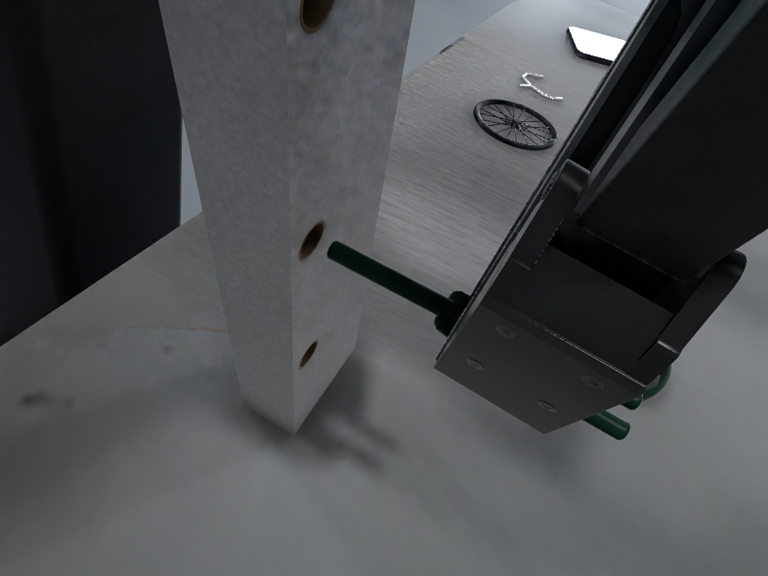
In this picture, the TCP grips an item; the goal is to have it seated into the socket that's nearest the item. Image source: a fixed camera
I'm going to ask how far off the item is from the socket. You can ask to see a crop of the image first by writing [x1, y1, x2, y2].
[260, 150, 470, 360]
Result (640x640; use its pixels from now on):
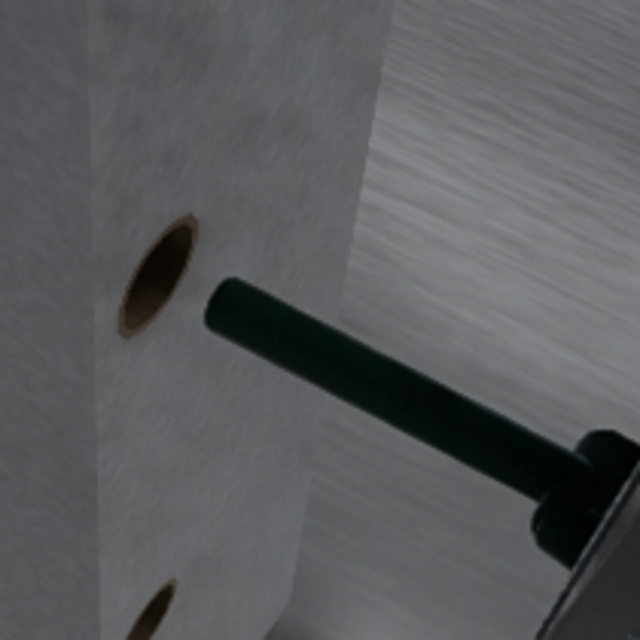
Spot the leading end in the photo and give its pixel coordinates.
(212, 298)
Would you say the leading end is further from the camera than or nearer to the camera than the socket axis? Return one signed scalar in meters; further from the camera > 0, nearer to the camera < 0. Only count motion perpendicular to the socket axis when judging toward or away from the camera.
-0.0038
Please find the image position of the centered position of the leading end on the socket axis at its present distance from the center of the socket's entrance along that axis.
(221, 311)
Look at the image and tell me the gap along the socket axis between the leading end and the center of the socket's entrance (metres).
0.0057 m
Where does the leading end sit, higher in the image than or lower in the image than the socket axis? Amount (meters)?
higher, 0.0006 m
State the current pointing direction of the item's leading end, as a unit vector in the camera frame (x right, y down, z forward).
[-0.87, -0.49, 0.11]
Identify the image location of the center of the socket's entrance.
(158, 276)
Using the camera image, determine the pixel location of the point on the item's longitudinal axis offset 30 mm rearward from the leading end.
(571, 500)
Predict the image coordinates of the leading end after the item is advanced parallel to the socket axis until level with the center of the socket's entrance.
(147, 262)
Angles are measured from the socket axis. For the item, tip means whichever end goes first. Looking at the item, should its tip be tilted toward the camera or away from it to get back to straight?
away
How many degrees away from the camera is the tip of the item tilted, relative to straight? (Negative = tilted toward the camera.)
-4°
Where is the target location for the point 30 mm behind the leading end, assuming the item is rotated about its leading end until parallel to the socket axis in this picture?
(572, 496)
